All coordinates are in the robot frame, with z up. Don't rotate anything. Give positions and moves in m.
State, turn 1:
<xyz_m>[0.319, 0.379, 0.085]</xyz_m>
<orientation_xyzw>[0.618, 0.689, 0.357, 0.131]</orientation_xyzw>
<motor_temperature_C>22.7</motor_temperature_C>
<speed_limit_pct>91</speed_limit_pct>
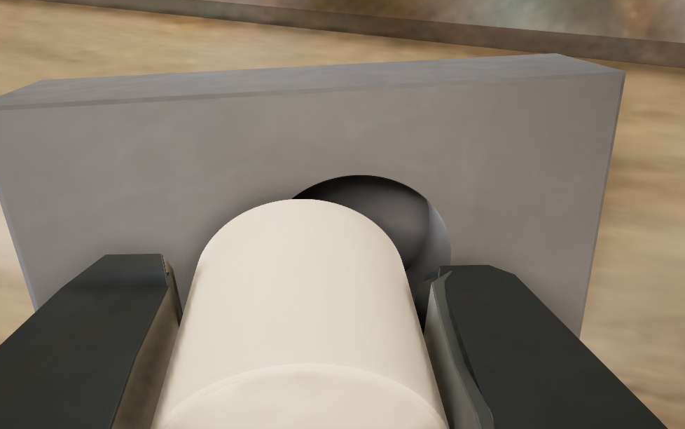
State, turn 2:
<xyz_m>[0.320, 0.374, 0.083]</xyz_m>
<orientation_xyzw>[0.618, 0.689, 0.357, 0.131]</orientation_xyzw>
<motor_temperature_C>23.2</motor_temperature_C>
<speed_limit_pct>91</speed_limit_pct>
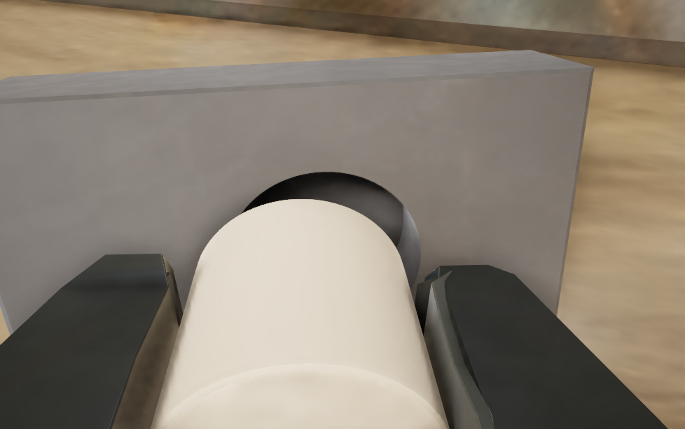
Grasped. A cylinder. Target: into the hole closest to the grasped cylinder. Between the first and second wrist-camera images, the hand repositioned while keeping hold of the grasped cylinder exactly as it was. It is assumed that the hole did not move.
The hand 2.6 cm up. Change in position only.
[0.000, 0.000, 0.026]
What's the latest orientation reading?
[0.618, 0.689, 0.357, 0.131]
